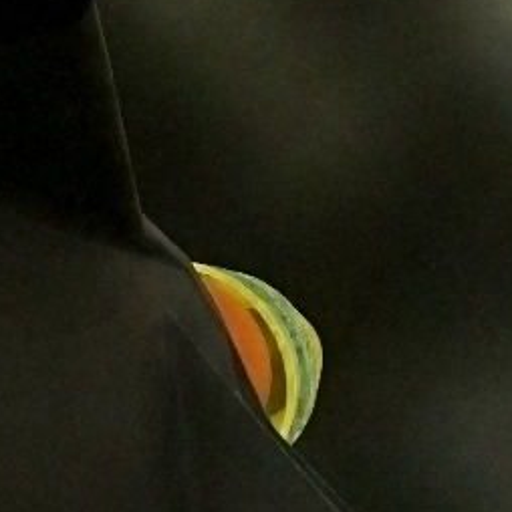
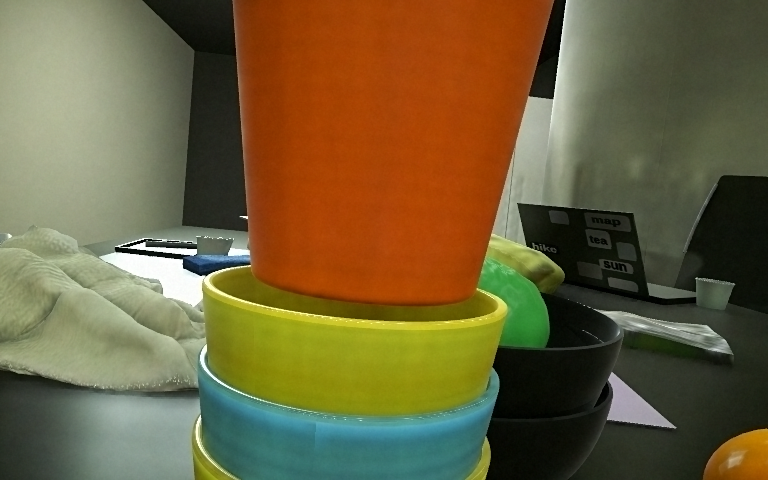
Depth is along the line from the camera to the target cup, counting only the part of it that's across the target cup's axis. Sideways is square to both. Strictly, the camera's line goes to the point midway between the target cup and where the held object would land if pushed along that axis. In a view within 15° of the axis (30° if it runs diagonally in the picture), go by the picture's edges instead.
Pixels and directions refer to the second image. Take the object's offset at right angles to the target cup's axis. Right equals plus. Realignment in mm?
-1.6 mm
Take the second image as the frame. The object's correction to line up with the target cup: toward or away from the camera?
Away
